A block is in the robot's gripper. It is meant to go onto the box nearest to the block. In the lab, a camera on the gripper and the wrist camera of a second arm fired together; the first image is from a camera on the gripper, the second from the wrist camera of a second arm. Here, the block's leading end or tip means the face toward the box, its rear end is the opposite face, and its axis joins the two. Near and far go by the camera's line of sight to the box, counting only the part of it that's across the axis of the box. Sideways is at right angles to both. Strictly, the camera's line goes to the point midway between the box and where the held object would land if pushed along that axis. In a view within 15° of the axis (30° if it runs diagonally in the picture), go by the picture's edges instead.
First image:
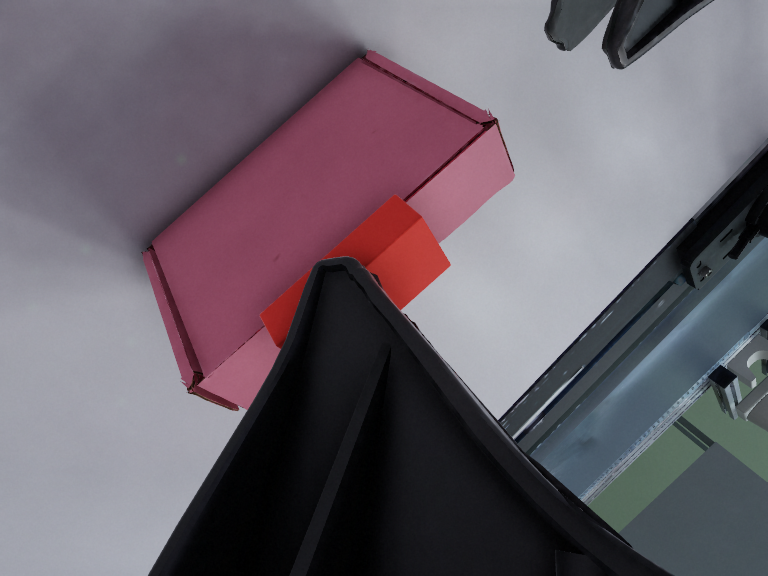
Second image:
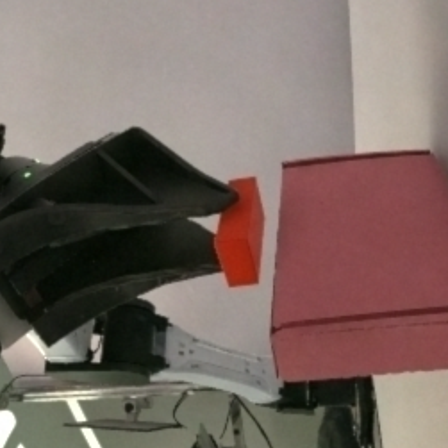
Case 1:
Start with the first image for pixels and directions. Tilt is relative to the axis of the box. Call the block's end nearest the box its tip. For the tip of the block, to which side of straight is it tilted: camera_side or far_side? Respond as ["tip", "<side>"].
["tip", "camera_side"]
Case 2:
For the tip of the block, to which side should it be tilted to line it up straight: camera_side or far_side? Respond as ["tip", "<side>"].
["tip", "far_side"]
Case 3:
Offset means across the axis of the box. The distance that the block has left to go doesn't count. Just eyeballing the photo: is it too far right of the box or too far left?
It's too far left.
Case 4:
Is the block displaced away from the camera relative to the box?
No
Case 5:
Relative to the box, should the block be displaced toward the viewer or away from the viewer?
Away from the viewer
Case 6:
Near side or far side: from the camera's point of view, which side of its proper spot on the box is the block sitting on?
Near side
